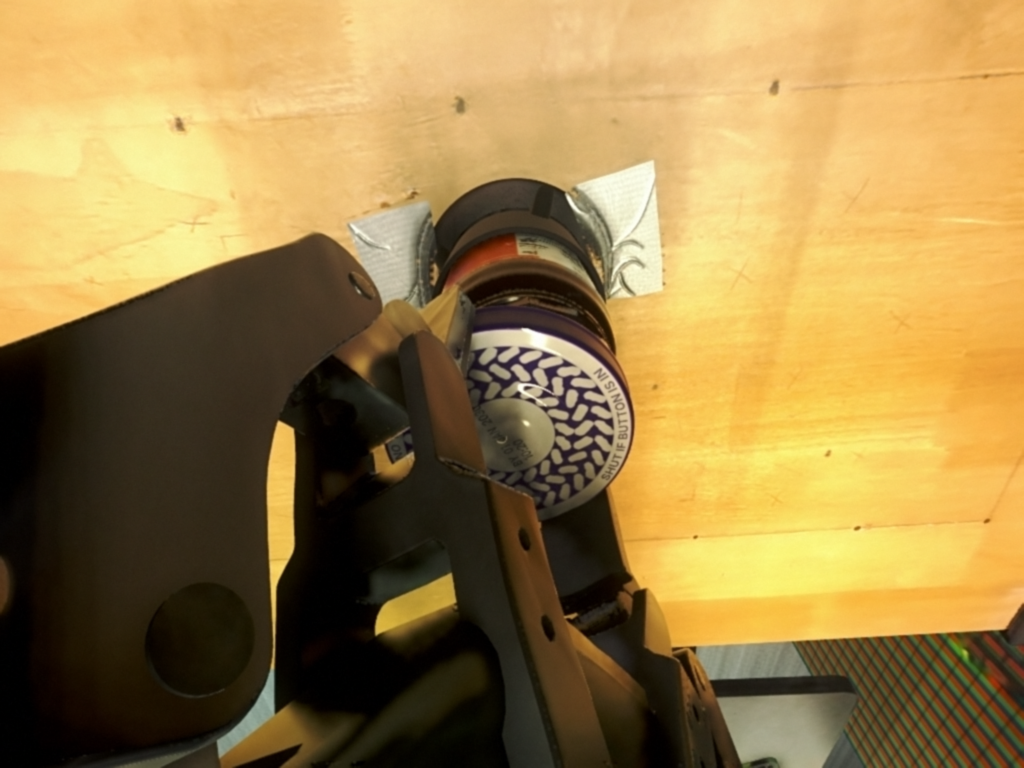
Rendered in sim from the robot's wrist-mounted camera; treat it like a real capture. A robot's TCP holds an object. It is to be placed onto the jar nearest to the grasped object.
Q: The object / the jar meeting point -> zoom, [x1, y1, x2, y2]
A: [360, 140, 730, 510]
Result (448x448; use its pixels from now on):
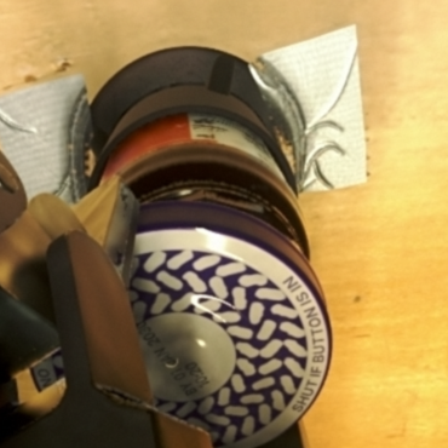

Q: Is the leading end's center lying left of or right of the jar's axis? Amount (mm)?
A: 5.8 mm left

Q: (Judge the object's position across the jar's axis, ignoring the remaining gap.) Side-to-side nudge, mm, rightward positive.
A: 5.8 mm

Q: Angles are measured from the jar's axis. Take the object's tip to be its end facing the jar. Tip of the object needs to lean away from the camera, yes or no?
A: Yes

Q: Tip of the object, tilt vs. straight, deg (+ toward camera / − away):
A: 4°

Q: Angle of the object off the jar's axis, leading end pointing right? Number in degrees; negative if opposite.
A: 1

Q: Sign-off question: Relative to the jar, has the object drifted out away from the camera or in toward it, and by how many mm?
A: In toward the camera, 6.6 mm

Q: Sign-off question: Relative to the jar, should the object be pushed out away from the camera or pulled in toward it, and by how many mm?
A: Out away from the camera, 6.6 mm

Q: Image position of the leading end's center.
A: (179, 336)

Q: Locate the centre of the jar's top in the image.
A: (201, 303)

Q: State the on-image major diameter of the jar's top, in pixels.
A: 220

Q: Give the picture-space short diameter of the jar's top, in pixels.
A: 190

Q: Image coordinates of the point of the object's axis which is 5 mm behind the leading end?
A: (179, 349)

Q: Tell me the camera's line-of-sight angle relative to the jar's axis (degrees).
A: 29

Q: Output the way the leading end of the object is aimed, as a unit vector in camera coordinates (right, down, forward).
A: [0.00, -0.53, 0.85]

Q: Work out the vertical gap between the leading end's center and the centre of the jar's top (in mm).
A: 26.1

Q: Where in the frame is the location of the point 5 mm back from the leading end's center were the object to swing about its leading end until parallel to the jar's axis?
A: (179, 348)

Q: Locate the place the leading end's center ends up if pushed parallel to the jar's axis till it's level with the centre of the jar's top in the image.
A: (178, 283)

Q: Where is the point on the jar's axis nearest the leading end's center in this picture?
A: (206, 358)
